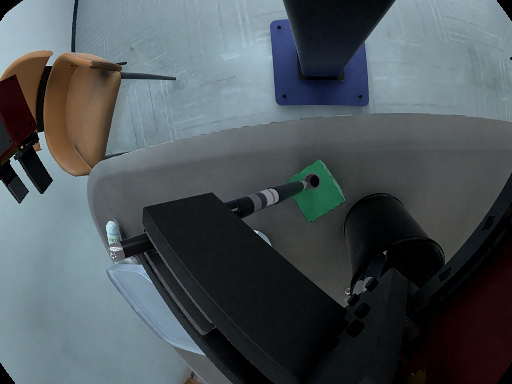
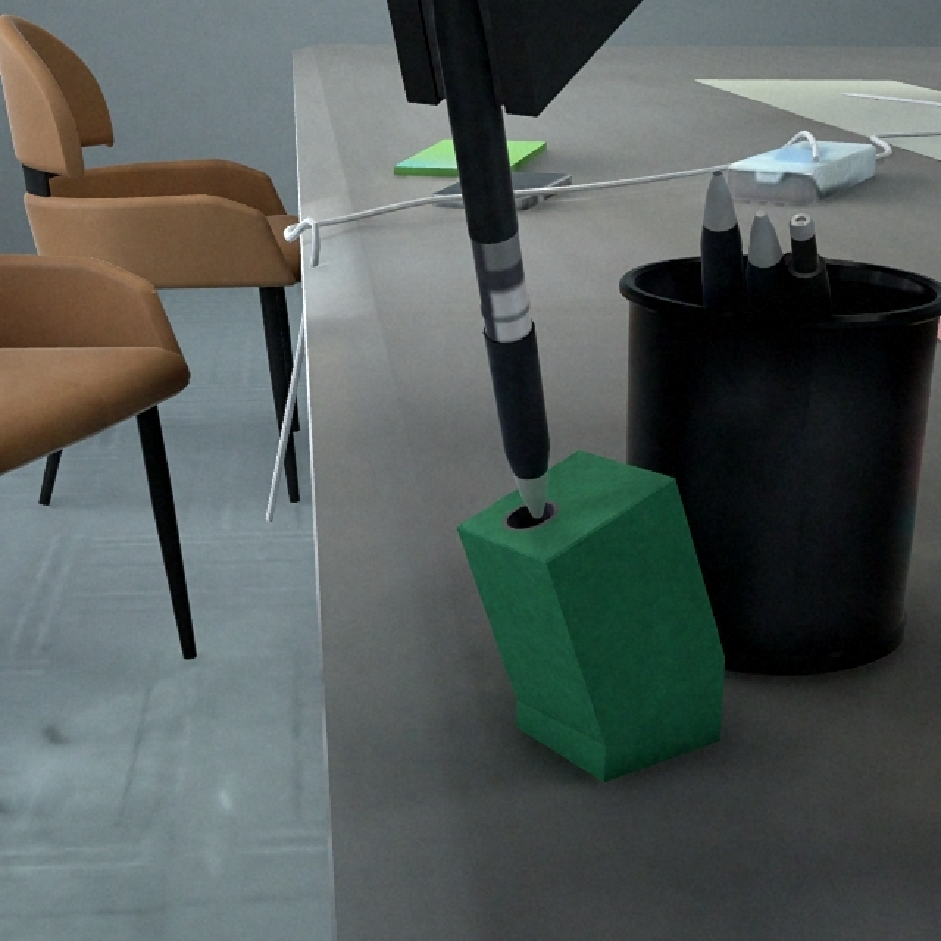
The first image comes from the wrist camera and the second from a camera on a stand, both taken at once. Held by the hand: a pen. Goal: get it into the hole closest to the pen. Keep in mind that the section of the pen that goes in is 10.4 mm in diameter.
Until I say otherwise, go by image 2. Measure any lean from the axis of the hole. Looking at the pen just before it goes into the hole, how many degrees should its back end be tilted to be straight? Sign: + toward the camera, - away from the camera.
-14.4°
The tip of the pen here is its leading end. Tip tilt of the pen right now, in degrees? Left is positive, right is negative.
+6.8°
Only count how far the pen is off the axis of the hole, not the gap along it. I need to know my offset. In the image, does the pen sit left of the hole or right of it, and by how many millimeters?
Right of it, 1.6 mm
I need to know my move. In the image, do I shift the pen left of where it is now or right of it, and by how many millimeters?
Left of it, 1.6 mm
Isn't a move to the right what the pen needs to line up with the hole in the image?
No
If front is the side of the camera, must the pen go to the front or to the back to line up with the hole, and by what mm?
To the back, 4.6 mm.
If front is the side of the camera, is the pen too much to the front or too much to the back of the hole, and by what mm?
Too much to the front, 4.6 mm.
